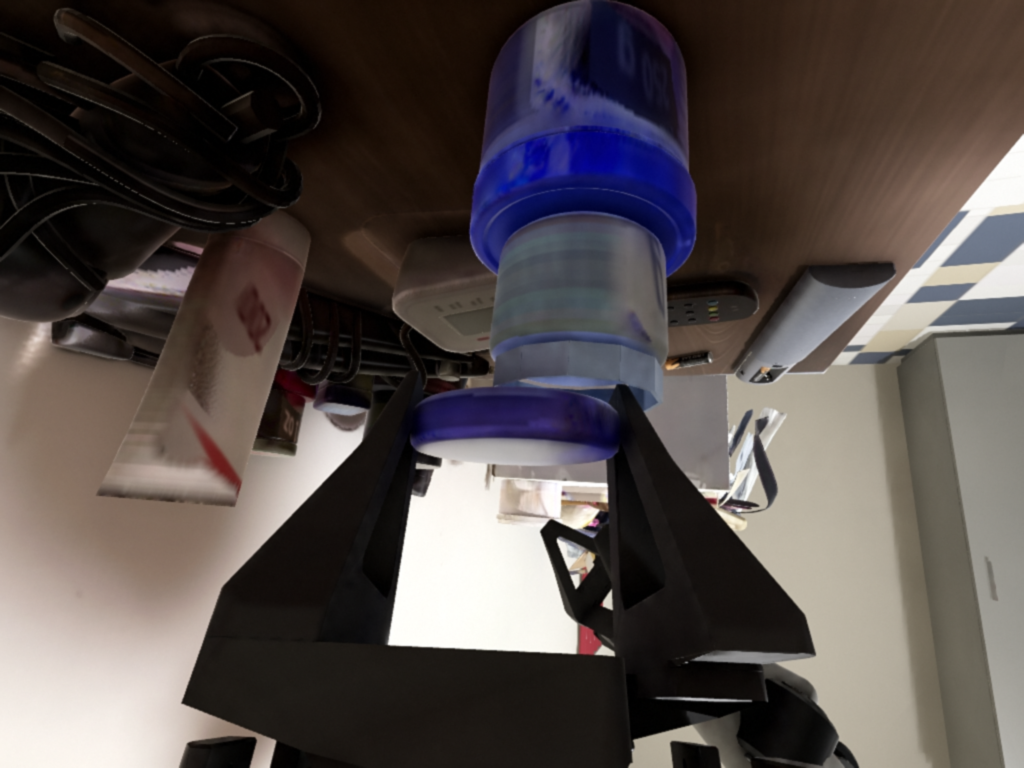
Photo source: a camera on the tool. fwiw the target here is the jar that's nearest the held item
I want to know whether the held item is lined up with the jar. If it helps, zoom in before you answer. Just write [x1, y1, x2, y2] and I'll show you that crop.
[280, 230, 750, 700]
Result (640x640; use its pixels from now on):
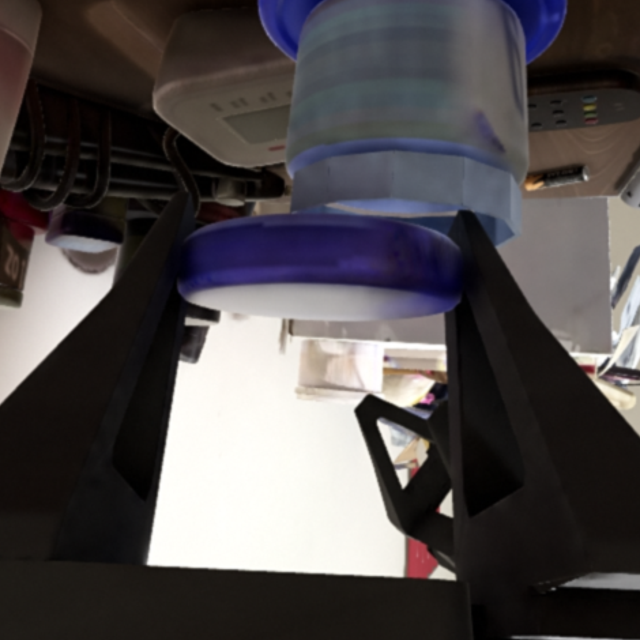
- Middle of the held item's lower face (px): [323, 245]
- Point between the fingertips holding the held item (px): [323, 213]
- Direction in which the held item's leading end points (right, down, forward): [0.05, -0.96, 0.28]
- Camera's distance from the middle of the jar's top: 15.2 cm
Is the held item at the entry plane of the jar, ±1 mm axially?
No
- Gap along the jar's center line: 6.6 mm
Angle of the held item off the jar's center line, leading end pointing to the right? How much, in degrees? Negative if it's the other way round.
-2.1
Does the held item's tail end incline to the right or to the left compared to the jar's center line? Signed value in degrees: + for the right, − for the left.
+2.1
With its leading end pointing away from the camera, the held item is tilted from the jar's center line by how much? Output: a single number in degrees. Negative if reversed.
+1.1
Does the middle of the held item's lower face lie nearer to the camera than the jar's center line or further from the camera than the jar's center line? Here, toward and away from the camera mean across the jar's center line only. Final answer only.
Nearer
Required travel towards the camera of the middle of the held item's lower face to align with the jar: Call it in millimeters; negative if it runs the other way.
-9.6
